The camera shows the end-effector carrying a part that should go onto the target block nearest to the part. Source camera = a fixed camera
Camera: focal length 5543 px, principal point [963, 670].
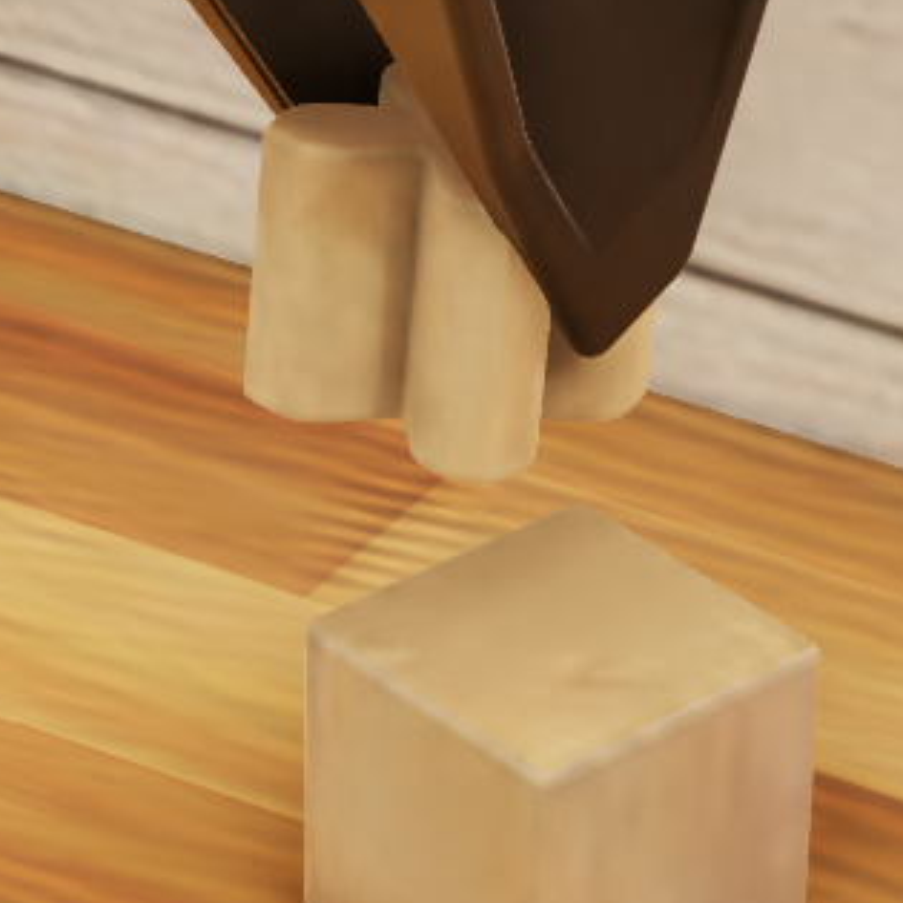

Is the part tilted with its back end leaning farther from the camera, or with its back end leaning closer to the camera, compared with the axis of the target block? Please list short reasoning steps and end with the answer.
If it were straight, the part would be seen about 59° from end-on
It's seen about 65° from end-on
Its back end leans 65 - 59 = 6° farther from the camera, so its bottom points closer to the camera
Final answer: farther
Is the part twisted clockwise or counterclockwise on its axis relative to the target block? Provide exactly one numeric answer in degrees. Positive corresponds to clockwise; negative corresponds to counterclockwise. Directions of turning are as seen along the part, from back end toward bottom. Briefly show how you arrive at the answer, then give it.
Across its bottom, its midline runs from [314, 352] to [578, 449]
Matched to the target block, that would run from [343, 341] to [550, 461]
So it's rolled about 16° counterclockwise
Final answer: -16
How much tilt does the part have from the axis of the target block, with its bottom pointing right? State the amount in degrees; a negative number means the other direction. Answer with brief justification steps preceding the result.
Bottom at [445, 400]
10 mm back along its center line: [455, 289]
If it were straight, that would be at [447, 293]
The difference has a component of 8.4 px right
At about 12.41 px/mm, that's 8.4 / 12.41 = 0.7 mm
Its back end leans asin(0.7 / 10) = 4° that way, so its bottom points left
Final answer: -4
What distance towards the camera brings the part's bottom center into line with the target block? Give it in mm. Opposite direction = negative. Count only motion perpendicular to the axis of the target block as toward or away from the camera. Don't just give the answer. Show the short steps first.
Bottom at [445, 400], target block at [563, 628]
Gap along the axis ≈ 11.8 mm
Pushed straight on, it lands at [443, 522]
Its miss has a component of 102.1 px farther from the camera
Scale that way ≈ 6.52 px/mm
Offset = 102.1 / 6.52 = 15.7 mm
Final answer: 15.7
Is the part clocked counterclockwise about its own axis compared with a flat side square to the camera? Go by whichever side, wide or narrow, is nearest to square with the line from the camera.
no
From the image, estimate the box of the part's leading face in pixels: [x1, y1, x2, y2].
[224, 306, 660, 501]
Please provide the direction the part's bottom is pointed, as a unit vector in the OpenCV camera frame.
[-0.13, 0.88, 0.46]
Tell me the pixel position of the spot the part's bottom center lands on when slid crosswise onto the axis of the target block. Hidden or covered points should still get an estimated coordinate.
[567, 503]
